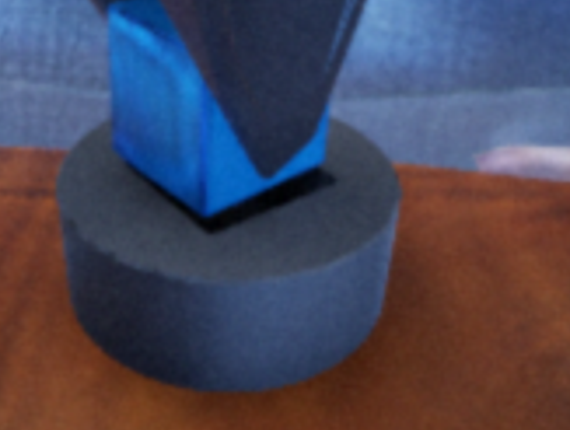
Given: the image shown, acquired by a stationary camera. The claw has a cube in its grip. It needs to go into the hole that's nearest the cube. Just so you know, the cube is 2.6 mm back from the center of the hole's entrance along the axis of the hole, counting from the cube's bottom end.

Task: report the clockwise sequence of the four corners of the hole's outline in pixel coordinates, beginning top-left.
(121, 159), (245, 118), (340, 180), (208, 236)
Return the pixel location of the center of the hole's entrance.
(229, 170)
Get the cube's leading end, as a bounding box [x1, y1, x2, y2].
[109, 107, 326, 221]
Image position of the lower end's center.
(217, 157)
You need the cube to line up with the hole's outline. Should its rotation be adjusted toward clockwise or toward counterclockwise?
It should be adjusted toward clockwise.
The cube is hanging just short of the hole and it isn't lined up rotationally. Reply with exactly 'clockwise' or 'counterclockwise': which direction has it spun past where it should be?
counterclockwise
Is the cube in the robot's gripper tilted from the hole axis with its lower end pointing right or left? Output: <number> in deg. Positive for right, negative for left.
0
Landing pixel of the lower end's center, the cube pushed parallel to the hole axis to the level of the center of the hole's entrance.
(216, 169)
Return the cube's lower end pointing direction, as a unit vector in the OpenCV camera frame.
[-0.07, 0.86, 0.50]
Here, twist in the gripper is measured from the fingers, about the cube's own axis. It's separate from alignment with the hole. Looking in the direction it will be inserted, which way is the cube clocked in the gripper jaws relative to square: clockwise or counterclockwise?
Counterclockwise
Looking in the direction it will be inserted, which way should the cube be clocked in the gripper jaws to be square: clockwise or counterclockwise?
Clockwise
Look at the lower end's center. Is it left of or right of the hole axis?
Left
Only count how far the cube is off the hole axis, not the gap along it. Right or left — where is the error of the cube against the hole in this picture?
Left
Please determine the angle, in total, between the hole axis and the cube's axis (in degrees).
0 degrees
